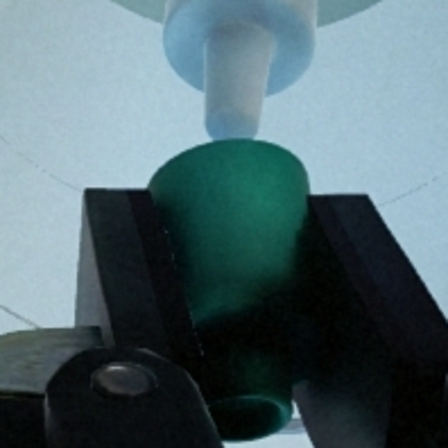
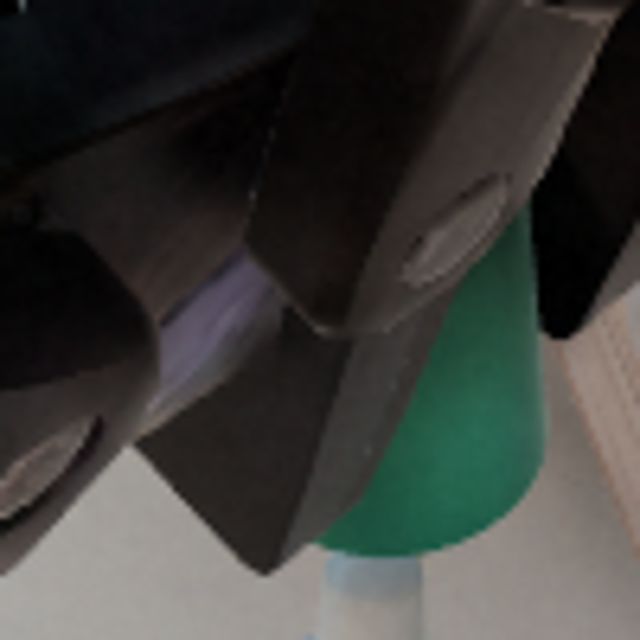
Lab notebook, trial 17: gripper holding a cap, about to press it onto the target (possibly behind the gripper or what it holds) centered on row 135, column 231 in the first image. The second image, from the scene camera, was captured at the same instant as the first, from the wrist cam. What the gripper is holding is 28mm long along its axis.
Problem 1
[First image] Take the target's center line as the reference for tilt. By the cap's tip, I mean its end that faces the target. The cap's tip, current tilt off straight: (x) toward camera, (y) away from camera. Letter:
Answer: x
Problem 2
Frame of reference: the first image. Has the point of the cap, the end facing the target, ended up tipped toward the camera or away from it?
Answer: Toward the camera
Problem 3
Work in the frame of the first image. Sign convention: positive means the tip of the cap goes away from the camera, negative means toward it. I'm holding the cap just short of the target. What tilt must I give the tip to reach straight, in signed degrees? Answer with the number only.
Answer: 10
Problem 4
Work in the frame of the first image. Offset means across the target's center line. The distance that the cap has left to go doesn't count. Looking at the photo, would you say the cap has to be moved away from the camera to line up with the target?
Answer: Yes
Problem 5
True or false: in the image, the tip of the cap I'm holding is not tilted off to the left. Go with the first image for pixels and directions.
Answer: False
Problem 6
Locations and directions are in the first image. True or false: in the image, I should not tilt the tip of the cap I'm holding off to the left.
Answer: True
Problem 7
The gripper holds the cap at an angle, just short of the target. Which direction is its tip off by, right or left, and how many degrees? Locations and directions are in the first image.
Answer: Left, 6 degrees
